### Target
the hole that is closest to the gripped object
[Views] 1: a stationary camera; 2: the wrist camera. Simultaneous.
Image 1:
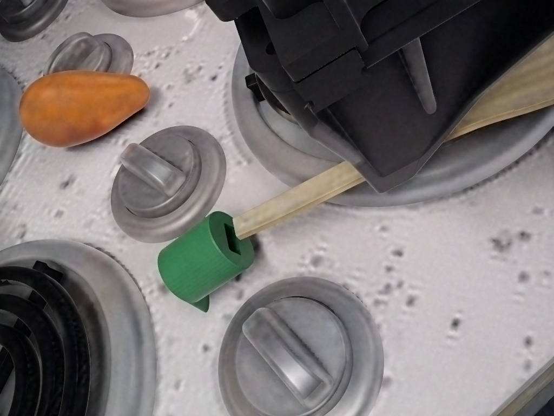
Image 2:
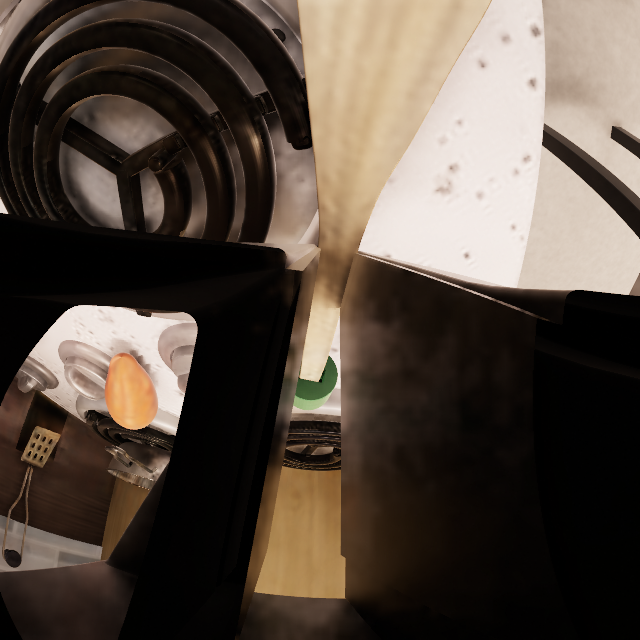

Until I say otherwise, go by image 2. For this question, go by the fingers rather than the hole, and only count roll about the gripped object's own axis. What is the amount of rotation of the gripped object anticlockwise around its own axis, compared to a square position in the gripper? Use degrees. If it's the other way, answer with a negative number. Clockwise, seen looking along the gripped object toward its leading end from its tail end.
-6

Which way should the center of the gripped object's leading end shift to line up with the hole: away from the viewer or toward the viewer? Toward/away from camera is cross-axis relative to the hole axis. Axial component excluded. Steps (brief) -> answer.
Image 2: leading end at (309, 376), hole at (310, 373)
Image 1: leading end at (236, 229), hole at (232, 238)
Let g be the gap along the axis, d the offset away from image 2's camera, and s the offset to the right in image 2
s ≈ -0.1 mm
In image 2 it looks -1.3 mm out along the axis: 0.27 g + 0.96 d = -1.3
In image 1 it looks 2.8 mm out along the axis: 0.88 g + 0.35 d - 0.33 s = 2.8
Solving: g = 4.1 mm, d = -2.5 mm
Answer: Away

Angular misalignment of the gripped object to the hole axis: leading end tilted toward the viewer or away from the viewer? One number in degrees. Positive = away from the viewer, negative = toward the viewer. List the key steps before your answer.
If it were straight, the gripped object would be seen about 15° from end-on
It's seen about 27° from end-on
Its tail end leans 27 - 15 = 12° away from the viewer, so its leading end points toward the viewer
Answer: -12
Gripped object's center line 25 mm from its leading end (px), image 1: (304, 194)
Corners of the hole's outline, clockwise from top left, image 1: (223, 222), (235, 228), (241, 255), (229, 249)
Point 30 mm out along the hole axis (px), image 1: (303, 189)
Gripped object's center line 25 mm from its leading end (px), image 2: (317, 341)
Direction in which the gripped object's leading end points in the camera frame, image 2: [-0.12, 0.60, 0.79]
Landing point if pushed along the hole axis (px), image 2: (309, 379)
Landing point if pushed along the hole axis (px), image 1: (226, 235)
